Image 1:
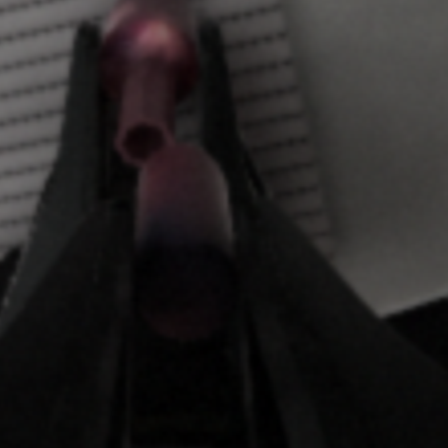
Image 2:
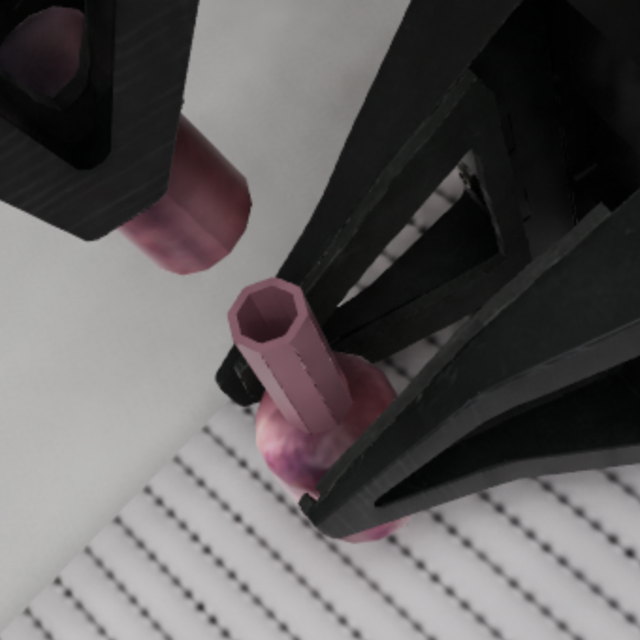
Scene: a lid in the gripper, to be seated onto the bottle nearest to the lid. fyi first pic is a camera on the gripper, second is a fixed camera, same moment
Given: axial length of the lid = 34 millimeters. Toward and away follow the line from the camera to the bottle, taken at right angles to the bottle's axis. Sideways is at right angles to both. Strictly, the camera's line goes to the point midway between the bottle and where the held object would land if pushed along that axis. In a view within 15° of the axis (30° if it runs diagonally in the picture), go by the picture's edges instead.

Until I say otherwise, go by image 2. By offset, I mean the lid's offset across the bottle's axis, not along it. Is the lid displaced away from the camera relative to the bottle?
Yes
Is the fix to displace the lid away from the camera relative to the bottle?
No
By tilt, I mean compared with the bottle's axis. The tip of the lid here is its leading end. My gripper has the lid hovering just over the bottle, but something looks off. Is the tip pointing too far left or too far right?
Too far right.
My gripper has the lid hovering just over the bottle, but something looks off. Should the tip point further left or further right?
Further left.
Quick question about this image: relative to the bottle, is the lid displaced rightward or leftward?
It's displaced leftward.
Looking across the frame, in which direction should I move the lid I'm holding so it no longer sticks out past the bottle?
To the right.
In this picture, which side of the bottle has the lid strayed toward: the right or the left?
It has strayed toward the left.
